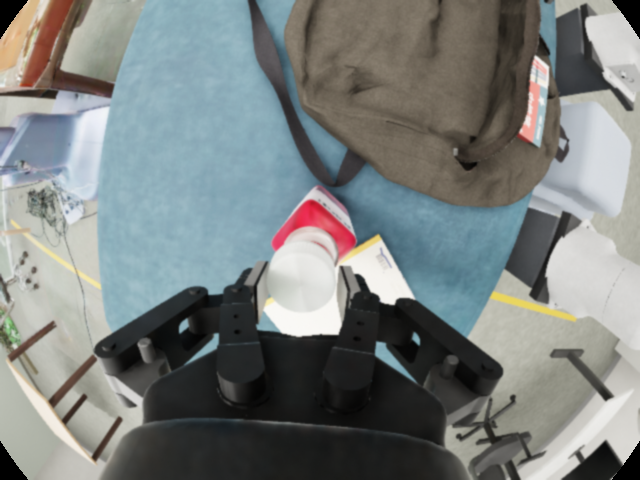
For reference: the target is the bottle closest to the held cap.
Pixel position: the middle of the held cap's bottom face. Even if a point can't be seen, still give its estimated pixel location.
(302, 270)

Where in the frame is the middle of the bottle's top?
(308, 264)

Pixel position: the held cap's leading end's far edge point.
(296, 296)

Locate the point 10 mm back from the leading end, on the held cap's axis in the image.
(301, 278)

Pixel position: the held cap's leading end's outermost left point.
(270, 263)

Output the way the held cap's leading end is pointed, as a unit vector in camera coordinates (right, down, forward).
[-0.02, -0.36, 0.93]

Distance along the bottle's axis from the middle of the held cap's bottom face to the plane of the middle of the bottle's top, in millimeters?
5 mm

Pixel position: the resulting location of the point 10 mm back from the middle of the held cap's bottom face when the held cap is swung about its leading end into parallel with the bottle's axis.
(300, 277)

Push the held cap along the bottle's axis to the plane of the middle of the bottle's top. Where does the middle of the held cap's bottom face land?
(303, 267)

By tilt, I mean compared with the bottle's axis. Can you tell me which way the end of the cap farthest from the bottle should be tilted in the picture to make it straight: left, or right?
Left

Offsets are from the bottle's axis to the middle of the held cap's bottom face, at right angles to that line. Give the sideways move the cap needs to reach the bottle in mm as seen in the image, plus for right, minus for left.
+3 mm

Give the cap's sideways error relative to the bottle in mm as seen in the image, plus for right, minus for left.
-3 mm

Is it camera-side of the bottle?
No.

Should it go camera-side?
Yes.

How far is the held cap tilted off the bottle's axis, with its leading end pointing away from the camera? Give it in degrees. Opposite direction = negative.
-4

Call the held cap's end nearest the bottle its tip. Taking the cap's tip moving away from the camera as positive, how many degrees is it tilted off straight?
-4°
